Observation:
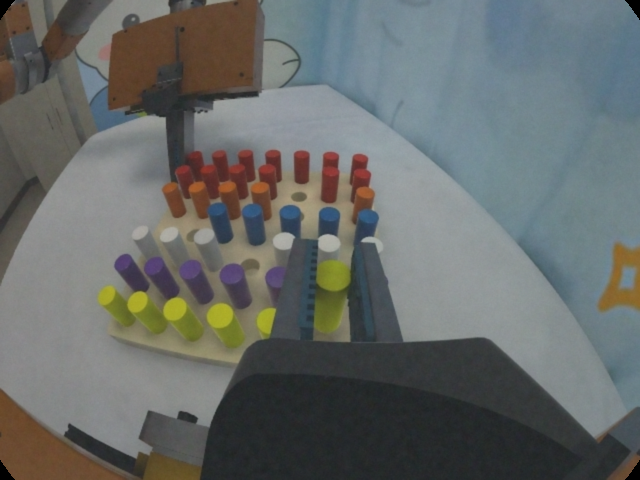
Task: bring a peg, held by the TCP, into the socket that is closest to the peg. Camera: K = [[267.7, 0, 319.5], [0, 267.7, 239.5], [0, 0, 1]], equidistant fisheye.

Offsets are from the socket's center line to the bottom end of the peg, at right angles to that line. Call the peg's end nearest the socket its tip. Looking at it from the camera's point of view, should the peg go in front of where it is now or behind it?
front
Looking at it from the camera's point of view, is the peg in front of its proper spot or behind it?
behind
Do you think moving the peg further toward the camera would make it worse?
No
